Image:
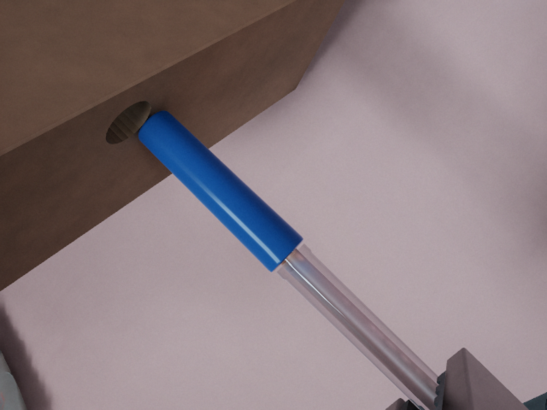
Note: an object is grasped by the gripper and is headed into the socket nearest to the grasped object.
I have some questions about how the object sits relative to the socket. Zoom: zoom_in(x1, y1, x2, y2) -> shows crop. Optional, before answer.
zoom_in(100, 60, 310, 270)
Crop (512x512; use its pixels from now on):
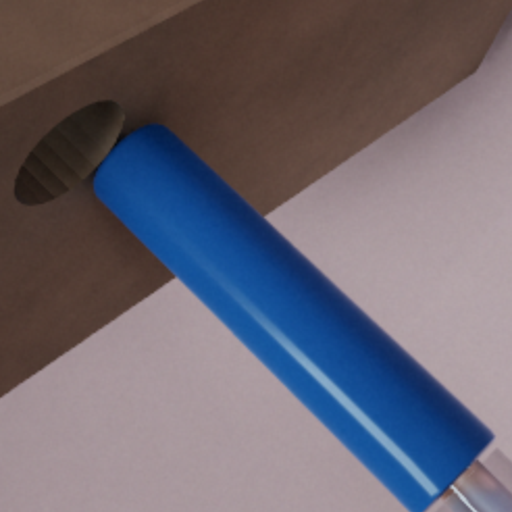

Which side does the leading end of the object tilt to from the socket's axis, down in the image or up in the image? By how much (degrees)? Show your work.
Leading end at [125, 155]
30 mm back along its center line: [367, 389]
If it were straight, that would be at [363, 392]
The difference has a component of 4.7 px up in the image
At about 11.61 px/mm, that's 4.7 / 11.61 = 0.4 mm
Its rear end leans asin(0.4 / 30) = 1° that way, so its leading end points down in the image
=> down, 1°

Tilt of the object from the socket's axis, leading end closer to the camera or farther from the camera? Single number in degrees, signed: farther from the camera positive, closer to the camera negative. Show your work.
If it were straight, the object would be seen about 68° from end-on
It's seen about 69° from end-on
Its rear end leans 69 - 68 = 1° farther from the camera, so its leading end points closer to the camera
=> -1

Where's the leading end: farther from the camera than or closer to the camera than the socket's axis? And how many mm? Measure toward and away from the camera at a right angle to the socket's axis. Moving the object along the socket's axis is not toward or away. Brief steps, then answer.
Leading end at [125, 155], socket at [70, 153]
Gap along the axis ≈ 0.2 mm
Pushed straight in, it lands at [124, 154]
Its miss has a component of 38.0 px farther from the camera
Scale that way ≈ 4.73 px/mm
Offset = 38.0 / 4.73 = 8.0 mm
=> farther, 8.0 mm
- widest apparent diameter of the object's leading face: 99 px
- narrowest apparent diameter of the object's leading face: 37 px
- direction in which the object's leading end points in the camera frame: [-0.72, -0.69, 0.10]
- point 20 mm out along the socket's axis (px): [238, 322]
